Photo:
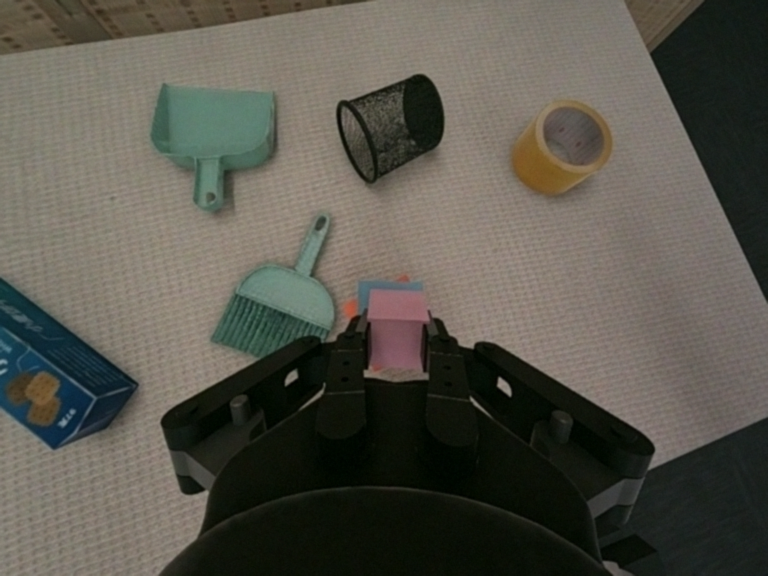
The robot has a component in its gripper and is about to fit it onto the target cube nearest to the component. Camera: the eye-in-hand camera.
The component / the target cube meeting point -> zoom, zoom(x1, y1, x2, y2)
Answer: zoom(300, 220, 450, 370)
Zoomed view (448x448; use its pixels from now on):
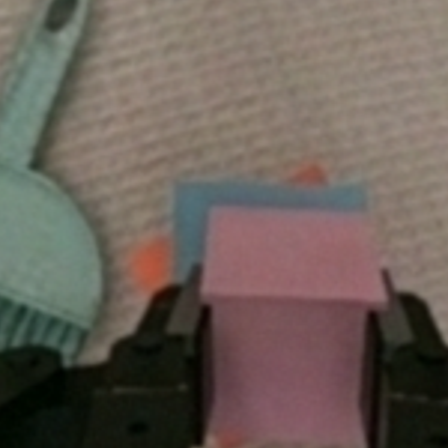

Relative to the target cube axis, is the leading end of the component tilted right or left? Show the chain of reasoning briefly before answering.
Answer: Leading end at (287, 276)
30 mm back along its center line: (286, 356)
If it were straight, that would be at (307, 268)
The difference has a component of 17.9 px left
At about 5.1 px/mm, that's 17.9 / 5.1 = 3.5 mm
Its back end leans asin(3.5 / 30) = 7° that way, so its leading end points right
Final answer: right

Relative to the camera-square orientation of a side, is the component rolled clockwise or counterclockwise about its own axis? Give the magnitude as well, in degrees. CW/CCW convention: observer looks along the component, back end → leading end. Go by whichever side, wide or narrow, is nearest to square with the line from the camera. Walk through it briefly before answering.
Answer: Across its leading end, its midline runs from (212, 273) to (363, 278)
Square to the camera, that would run from (212, 274) to (363, 278)
So it's rolled about 0°
Final answer: 0°

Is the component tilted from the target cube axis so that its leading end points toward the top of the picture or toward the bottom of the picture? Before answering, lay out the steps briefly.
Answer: Leading end at (287, 276)
30 mm back along its center line: (286, 356)
If it were straight, that would be at (307, 268)
The difference has a component of 88.6 px toward the bottom of the picture
At about 5.19 px/mm, that's 88.6 / 5.19 = 17.1 mm
Its back end leans asin(17.1 / 30) = 35° that way, so its leading end points toward the top of the picture
Final answer: up

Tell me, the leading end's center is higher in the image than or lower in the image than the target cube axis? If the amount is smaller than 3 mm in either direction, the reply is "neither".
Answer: neither

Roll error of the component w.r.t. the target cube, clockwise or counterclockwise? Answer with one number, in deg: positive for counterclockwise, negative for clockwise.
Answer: 1

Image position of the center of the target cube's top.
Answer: (270, 281)

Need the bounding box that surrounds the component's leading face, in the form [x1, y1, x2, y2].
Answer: [211, 205, 369, 341]

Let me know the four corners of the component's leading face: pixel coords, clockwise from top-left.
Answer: (211, 205), (369, 210), (358, 341), (214, 335)

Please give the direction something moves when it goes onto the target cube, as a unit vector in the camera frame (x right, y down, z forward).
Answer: [-0.07, 0.15, 0.99]

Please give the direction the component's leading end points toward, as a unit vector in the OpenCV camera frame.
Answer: [0.06, -0.44, 0.90]

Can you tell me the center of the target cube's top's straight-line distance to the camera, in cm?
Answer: 18.7 cm

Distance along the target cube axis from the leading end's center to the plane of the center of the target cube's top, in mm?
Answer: Hard to tell when looking along the axis: roughly 8 to 28 mm. A look from the side would settle it.

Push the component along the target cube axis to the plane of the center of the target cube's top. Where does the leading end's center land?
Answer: (280, 279)
